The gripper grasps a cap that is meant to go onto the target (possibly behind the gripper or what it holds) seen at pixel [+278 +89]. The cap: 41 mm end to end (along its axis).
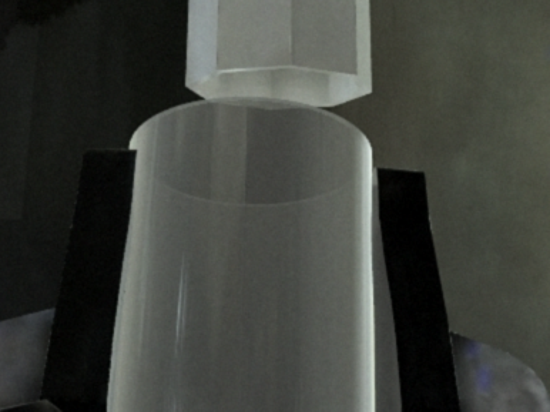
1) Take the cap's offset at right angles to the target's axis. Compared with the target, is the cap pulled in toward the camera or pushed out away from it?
Pulled in
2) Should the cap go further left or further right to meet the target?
right
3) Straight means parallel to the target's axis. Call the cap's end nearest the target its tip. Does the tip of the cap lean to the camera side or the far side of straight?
It leans to the far side, by 17°.
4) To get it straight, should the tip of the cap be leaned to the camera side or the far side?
Lean it 17° to the camera side.
